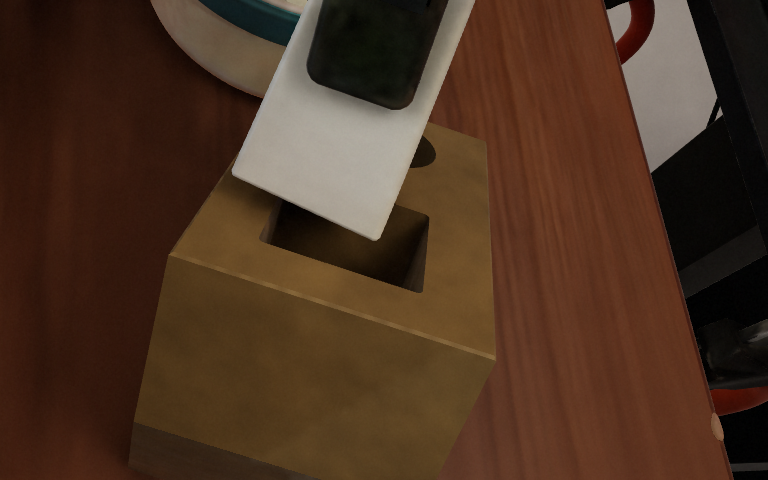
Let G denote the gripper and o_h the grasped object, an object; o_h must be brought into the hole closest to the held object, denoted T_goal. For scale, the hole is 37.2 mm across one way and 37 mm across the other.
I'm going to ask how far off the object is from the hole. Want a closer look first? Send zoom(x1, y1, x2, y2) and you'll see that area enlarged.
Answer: zoom(120, 0, 510, 390)
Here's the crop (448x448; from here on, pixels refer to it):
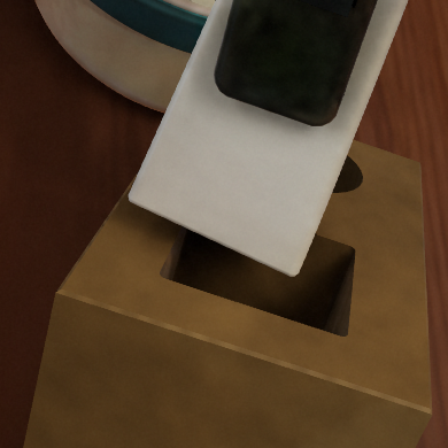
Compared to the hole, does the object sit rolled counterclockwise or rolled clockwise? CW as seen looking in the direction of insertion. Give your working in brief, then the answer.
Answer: Across its leading end, its midline runs from [154, 169] to [311, 242]
Matched to the hole, that would run from [152, 172] to [312, 238]
So it's rolled about 6° clockwise
=> Clockwise
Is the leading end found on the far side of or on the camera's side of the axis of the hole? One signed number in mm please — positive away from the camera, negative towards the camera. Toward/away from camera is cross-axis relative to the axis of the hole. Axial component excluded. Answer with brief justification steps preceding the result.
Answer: Leading end at [233, 206], hole at [266, 260]
Gap along the axis ≈ 5.6 mm
Pushed straight in, it lands at [226, 229]
Its miss has a component of 17.5 px away from the camera
Scale that way ≈ 2.32 px/mm
Offset = 17.5 / 2.32 = 7.5 mm
=> +7.5
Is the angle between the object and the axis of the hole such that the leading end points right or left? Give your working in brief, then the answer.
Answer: Leading end at [233, 206]
10 mm back along its center line: [250, 165]
If it were straight, that would be at [246, 163]
The difference has a component of 3.9 px right
At about 4.99 px/mm, that's 3.9 / 4.99 = 0.8 mm
Its rear end leans asin(0.8 / 10) = 5° that way, so its leading end points left
=> Left
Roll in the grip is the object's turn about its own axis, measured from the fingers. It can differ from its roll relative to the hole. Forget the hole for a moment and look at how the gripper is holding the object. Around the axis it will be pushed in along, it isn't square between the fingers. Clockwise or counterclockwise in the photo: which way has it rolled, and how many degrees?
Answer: clockwise, 5 degrees
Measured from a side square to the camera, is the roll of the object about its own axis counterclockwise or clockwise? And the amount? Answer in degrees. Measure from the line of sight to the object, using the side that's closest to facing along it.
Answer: Clockwise, 5 deg
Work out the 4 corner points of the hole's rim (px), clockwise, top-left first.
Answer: [197, 194], [356, 248], [347, 338], [156, 276]
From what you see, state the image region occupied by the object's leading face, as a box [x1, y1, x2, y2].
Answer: [123, 142, 325, 281]
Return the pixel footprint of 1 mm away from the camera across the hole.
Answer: 2.4
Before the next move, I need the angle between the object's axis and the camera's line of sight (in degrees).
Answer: 63 deg
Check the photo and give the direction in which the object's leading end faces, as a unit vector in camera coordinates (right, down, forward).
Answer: [-0.38, 0.79, 0.49]
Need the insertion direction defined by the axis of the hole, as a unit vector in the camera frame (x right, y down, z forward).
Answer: [-0.31, 0.82, 0.49]
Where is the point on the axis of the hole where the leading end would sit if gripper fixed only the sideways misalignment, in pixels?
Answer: [274, 237]
